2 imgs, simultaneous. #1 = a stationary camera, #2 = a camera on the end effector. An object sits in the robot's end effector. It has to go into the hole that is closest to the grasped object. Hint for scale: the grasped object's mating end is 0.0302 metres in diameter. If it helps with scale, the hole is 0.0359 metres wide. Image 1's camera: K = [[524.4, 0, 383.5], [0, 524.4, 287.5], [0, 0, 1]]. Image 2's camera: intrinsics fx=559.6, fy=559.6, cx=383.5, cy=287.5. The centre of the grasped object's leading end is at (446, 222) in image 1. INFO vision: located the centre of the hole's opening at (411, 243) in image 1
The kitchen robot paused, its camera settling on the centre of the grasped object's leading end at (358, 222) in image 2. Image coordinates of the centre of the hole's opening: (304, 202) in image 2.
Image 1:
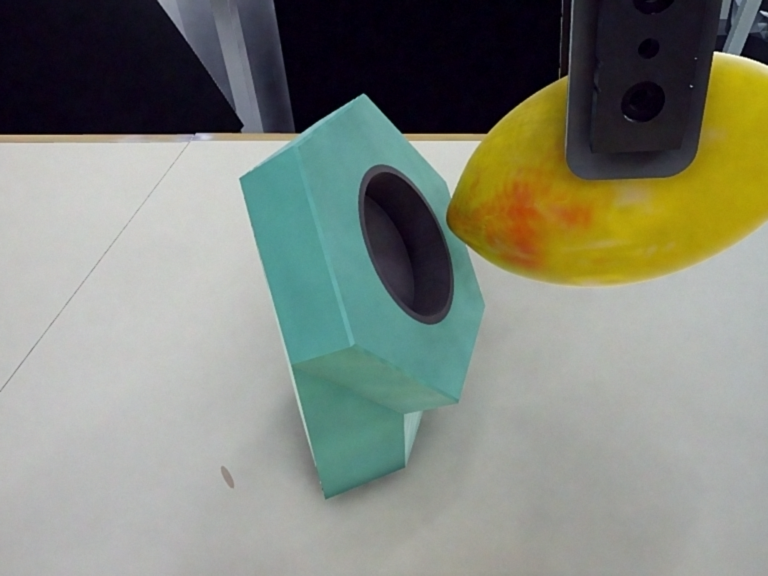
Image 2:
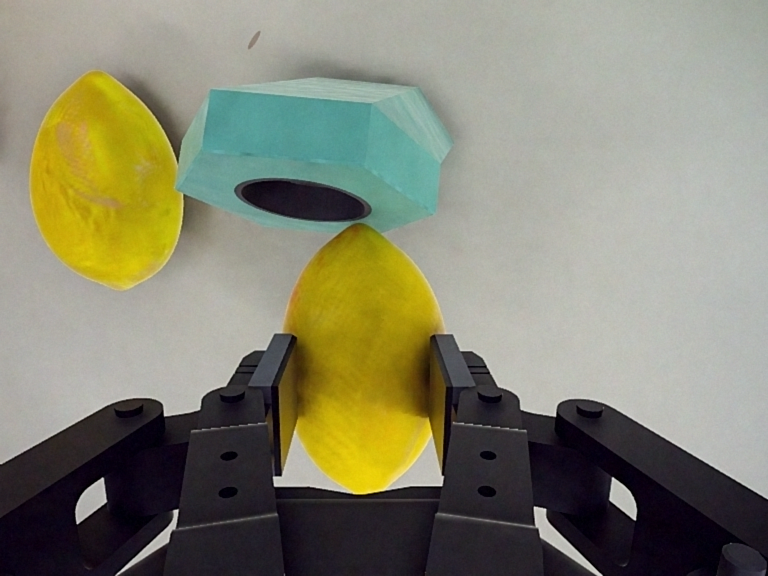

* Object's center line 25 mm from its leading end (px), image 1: (545, 196)
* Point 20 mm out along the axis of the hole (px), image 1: (489, 211)
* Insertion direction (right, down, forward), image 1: [-0.80, 0.29, 0.52]
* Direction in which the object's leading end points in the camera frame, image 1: [-0.91, 0.21, 0.34]
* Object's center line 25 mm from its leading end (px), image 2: (361, 307)
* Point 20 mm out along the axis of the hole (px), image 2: (295, 270)
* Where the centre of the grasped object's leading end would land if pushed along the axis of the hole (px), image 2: (359, 212)
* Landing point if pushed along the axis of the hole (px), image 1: (435, 227)
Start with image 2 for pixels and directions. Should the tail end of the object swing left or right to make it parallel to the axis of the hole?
Left
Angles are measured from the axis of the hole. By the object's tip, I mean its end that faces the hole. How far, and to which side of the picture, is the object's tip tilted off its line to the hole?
8.7° to the left
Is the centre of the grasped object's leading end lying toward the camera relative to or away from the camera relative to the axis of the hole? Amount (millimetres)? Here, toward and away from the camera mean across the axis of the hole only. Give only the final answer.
Away, 2.0 mm
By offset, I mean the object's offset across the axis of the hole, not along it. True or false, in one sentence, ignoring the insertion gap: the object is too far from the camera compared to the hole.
True, it is too far from the camera.
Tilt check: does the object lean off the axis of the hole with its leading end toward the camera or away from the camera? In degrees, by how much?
Toward, 9.2°
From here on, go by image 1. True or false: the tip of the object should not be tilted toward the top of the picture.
True
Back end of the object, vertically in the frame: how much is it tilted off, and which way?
7.2°, down
